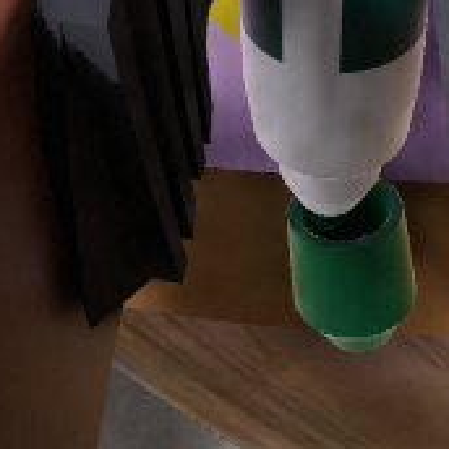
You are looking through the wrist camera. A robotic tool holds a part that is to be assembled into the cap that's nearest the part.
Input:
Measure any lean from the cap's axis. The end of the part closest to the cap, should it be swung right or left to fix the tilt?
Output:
It should be swung right.
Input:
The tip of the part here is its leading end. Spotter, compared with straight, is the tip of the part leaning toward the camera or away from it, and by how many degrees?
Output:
Away from the camera, 12°
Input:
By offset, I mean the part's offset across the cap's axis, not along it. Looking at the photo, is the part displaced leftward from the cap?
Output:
Yes
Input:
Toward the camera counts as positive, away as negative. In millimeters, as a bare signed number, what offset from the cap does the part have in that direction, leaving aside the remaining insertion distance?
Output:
5.9
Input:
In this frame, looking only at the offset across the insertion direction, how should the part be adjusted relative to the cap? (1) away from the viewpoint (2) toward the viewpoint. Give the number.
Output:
1
